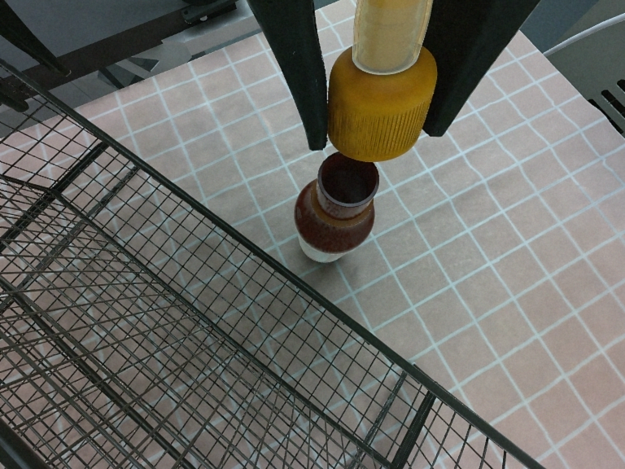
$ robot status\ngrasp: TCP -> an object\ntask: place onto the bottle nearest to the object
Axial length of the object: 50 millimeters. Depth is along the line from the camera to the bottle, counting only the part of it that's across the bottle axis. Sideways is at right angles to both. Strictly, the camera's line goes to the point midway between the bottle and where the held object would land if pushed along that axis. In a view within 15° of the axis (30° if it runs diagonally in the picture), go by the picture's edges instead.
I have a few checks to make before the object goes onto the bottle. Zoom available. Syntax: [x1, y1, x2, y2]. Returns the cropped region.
[270, 0, 550, 280]
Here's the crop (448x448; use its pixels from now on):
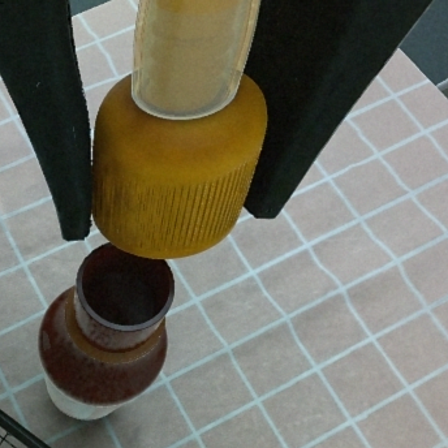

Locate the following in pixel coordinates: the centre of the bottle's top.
[125, 283]

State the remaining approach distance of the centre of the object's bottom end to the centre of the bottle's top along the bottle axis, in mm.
8.9 mm

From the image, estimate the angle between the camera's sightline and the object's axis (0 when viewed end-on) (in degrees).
51 degrees

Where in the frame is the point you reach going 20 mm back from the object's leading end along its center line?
[181, 103]

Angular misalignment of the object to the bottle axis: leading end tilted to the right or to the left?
right

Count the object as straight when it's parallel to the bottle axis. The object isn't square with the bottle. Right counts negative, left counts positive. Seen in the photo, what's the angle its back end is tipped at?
11°

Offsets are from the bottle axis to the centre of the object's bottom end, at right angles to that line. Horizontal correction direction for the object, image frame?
left

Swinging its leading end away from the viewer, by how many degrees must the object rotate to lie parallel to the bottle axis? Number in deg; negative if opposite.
9

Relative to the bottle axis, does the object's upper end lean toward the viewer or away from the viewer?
away

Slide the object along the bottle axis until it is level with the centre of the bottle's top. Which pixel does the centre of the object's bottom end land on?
[152, 229]

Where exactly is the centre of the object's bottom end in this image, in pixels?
[162, 205]

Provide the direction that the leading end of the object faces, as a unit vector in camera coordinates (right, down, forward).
[0.10, 0.40, 0.91]

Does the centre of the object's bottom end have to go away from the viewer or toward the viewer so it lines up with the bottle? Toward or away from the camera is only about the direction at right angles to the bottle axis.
toward

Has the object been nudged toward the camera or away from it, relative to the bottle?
Away from it

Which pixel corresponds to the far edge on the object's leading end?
[183, 159]

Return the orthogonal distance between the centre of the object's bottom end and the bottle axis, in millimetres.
16.5 mm
